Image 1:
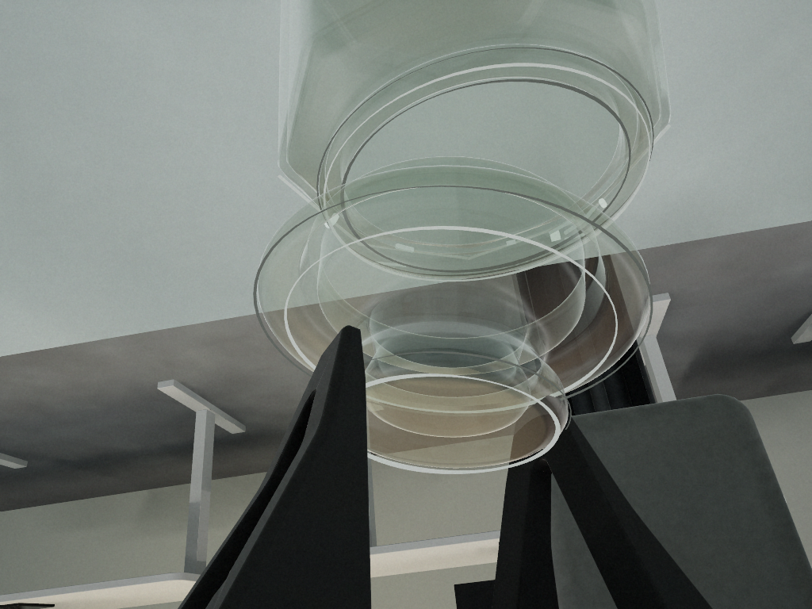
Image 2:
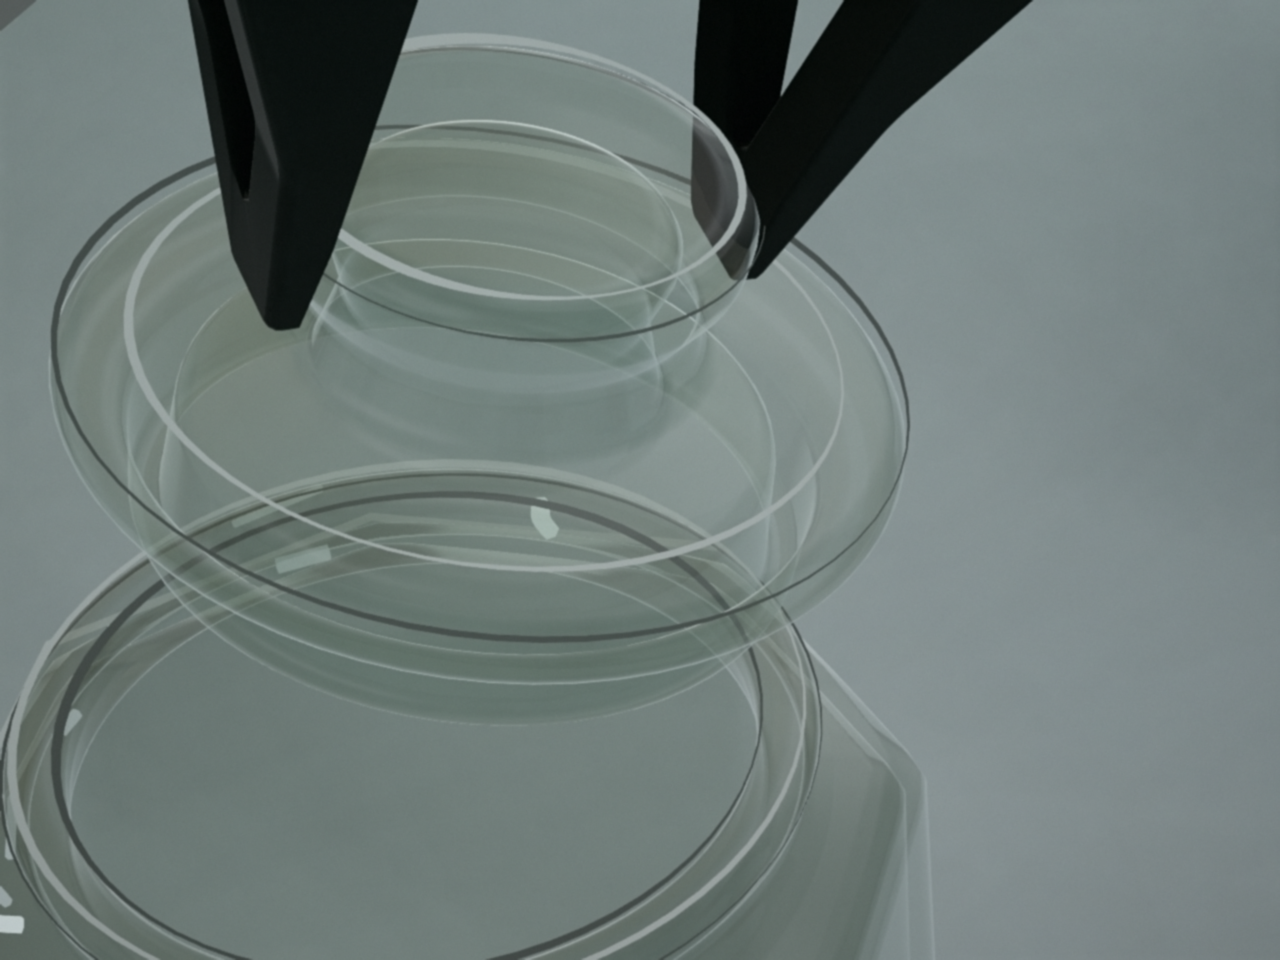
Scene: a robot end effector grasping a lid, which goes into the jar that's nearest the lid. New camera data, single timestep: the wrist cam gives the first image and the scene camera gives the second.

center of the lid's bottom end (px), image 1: (450, 264)
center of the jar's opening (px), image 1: (483, 195)
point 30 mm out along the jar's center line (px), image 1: (501, 283)
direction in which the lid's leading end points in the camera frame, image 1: [0.08, -0.81, 0.58]
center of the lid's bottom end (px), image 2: (463, 515)
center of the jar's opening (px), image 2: (412, 721)
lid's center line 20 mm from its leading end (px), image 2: (483, 374)
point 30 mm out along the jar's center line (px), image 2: (385, 524)
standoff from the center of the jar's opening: 22 mm
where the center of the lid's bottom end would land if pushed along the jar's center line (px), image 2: (480, 660)
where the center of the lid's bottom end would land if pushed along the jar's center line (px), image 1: (440, 199)

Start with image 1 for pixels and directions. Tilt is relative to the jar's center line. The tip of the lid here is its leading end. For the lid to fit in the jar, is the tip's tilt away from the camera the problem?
Yes

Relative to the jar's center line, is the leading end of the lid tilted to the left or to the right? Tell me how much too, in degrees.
8.4° right

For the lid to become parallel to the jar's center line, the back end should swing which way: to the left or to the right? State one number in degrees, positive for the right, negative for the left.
8.4

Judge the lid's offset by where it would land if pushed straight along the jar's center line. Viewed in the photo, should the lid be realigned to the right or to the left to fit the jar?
Right

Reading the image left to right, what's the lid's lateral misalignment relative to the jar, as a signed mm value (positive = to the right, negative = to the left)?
-12 mm

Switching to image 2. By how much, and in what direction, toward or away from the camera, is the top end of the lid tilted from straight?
1.8° away from the camera

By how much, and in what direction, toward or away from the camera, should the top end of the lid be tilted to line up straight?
1.8° toward the camera
